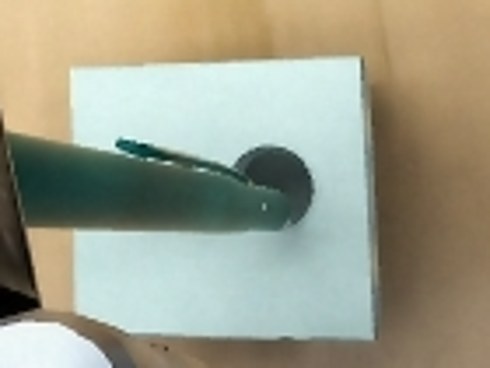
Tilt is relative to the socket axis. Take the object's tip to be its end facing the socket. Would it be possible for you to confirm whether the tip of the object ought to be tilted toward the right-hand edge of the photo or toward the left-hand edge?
It ought to be tilted toward the left-hand edge.
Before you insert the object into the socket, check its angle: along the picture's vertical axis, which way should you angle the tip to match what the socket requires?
Up
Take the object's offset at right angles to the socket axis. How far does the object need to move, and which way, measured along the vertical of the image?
3.1 mm toward the top
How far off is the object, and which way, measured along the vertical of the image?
3.1 mm toward the bottom
